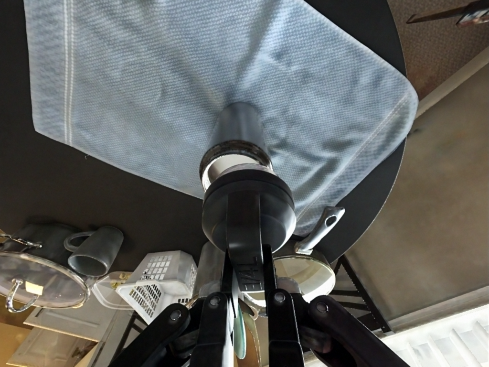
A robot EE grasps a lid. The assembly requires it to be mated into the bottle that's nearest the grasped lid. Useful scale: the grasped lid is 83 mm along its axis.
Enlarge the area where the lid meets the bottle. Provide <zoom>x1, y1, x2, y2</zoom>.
<zoom>120, 90, 360, 330</zoom>
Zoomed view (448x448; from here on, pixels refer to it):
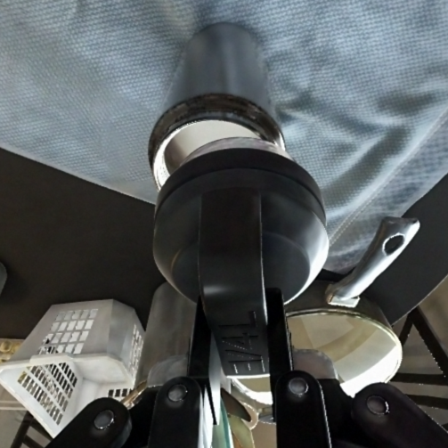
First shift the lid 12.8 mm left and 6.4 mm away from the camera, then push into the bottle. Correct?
No. Tilt the lid's tail end 3° towards the camera, pivoting on its leading end. Then make that move, and push it straight in.
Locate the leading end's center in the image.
x=239, y=192
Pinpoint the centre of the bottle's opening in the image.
x=216, y=176
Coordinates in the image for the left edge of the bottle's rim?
x=155, y=175
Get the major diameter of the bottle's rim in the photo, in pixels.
121 px
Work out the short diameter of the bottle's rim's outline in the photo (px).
100 px
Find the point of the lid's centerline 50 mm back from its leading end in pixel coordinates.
x=240, y=270
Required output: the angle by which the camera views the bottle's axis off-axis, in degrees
34°
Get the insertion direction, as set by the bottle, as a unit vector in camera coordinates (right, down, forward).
[0.00, -0.56, 0.83]
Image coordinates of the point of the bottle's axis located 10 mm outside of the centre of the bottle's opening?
x=215, y=186
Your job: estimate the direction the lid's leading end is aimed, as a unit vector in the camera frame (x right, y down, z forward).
[0.00, -0.60, 0.80]
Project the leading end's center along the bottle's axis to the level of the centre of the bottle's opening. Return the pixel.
x=238, y=167
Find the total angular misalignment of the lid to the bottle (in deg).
3°
